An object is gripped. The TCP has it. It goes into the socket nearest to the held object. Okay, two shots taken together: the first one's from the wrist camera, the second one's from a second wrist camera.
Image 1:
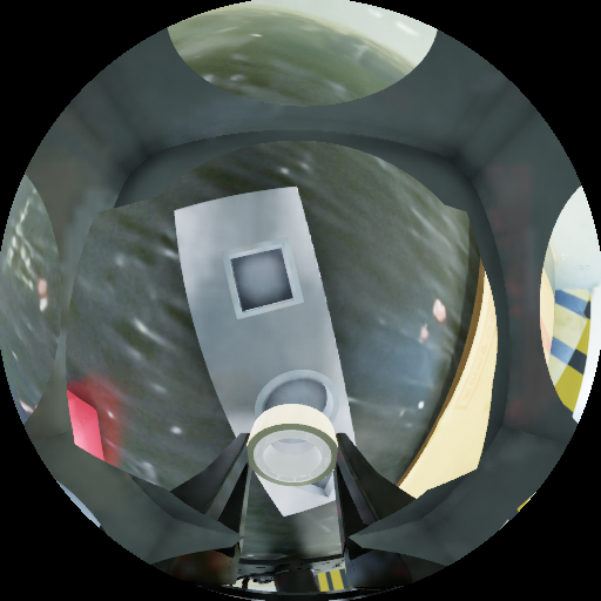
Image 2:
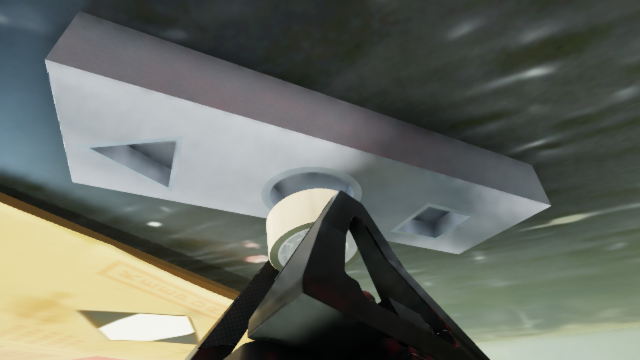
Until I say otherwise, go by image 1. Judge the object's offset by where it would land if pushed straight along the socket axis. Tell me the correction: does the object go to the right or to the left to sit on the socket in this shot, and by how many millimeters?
To the right, 9.2 millimeters

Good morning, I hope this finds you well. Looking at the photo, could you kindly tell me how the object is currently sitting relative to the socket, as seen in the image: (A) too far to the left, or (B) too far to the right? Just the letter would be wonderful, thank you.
A

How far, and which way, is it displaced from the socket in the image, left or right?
9.2 mm left

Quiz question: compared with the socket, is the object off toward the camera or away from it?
Away from it

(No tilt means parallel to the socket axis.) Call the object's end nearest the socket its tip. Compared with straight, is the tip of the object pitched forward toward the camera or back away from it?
The tip is pitched back away from the camera.

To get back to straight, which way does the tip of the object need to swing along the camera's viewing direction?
Toward the camera

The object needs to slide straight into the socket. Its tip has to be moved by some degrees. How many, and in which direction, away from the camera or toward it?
4 degrees, toward the camera.

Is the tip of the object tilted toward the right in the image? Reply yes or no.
yes

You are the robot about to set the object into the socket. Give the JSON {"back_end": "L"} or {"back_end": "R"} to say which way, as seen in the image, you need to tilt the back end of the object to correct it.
{"back_end": "R"}
